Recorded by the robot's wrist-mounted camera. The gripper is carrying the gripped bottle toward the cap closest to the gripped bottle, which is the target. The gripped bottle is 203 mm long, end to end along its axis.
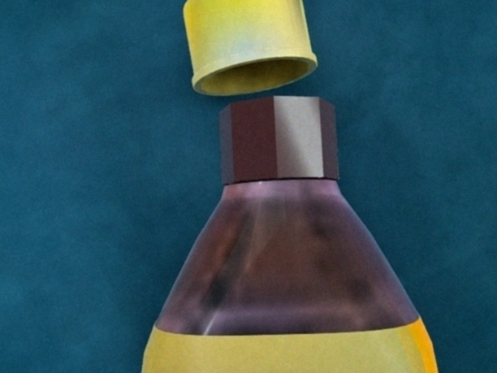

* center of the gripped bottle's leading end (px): (276, 108)
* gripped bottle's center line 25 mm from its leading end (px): (281, 214)
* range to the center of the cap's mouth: 14.1 cm
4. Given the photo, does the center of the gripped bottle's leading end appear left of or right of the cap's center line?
right
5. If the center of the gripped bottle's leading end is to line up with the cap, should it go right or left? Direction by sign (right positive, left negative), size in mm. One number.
-3.7
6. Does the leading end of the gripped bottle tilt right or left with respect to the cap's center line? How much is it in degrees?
8° right
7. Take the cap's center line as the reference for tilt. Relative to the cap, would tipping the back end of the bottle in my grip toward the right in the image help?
Yes
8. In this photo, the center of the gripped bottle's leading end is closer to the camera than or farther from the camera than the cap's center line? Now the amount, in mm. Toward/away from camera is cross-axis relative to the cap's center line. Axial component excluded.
11.8 mm closer
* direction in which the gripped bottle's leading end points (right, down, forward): [-0.04, -1.00, 0.06]
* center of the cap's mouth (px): (255, 78)
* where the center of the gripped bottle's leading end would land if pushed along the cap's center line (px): (267, 62)
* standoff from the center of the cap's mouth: 11.1 mm
